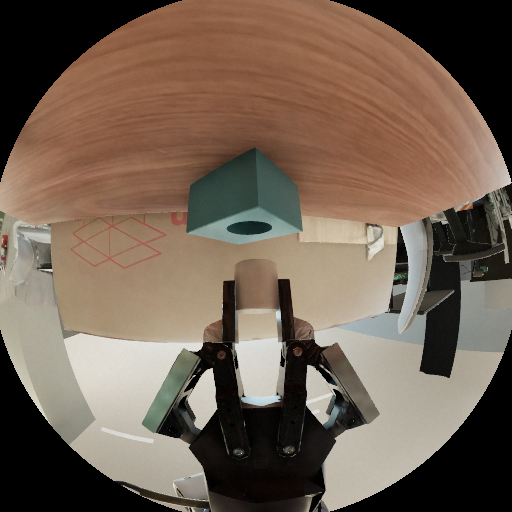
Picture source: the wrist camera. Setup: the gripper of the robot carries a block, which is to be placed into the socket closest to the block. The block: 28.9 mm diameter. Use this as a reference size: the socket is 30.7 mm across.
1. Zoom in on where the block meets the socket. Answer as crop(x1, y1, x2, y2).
crop(180, 190, 320, 330)
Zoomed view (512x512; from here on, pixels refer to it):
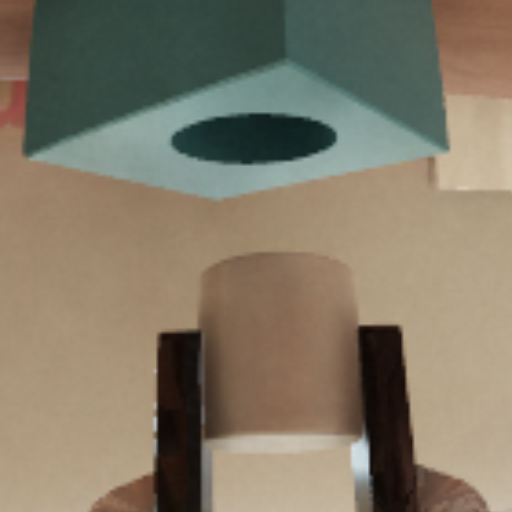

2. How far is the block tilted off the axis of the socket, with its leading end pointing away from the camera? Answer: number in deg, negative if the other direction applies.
15

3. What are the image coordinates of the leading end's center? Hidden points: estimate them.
[277, 280]

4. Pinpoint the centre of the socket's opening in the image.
[254, 141]

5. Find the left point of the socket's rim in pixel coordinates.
[170, 145]

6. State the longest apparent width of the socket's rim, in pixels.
167

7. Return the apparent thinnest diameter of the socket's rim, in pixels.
50

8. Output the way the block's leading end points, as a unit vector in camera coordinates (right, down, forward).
[-0.03, -0.92, 0.40]

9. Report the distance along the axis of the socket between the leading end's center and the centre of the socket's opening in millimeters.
25.1 mm

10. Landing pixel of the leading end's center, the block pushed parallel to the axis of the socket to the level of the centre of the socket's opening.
[271, 147]
